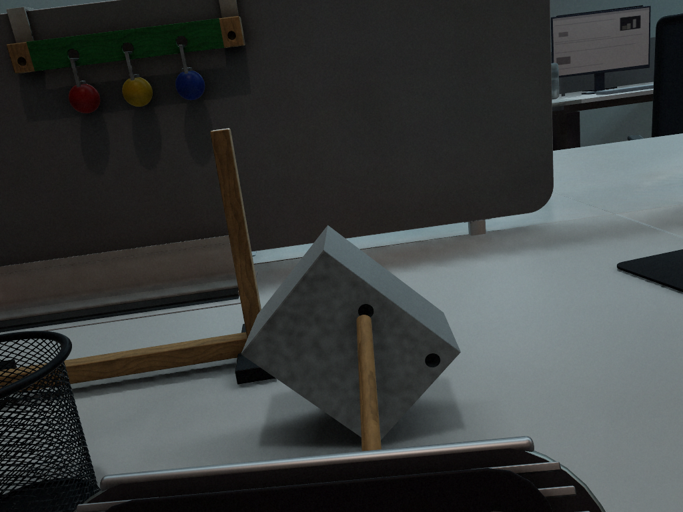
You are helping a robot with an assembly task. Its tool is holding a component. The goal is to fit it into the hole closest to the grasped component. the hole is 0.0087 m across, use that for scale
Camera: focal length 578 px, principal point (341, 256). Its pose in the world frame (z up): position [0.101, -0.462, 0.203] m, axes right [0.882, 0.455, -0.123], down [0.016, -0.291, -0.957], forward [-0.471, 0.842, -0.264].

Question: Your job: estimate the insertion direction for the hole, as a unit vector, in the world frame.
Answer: [-0.45, 0.89, 0.00]
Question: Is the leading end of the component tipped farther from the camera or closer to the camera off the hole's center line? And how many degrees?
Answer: closer, 17°
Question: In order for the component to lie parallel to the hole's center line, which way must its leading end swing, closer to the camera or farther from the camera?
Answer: farther
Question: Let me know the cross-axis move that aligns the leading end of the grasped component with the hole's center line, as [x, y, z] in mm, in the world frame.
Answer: [1.2, 0.6, -2.7]
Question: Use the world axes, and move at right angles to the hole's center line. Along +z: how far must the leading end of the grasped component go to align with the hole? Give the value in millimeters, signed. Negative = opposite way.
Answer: -2.7
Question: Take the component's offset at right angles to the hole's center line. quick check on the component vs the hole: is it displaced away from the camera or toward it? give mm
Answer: toward the camera, 2.7 mm
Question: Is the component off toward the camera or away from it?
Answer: toward
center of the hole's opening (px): (365, 311)
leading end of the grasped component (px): (363, 319)
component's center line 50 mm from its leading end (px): (367, 389)
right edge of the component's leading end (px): (371, 318)
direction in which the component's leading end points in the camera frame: [-0.01, -0.54, 0.84]
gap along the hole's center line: 18.3 mm
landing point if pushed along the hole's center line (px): (362, 307)
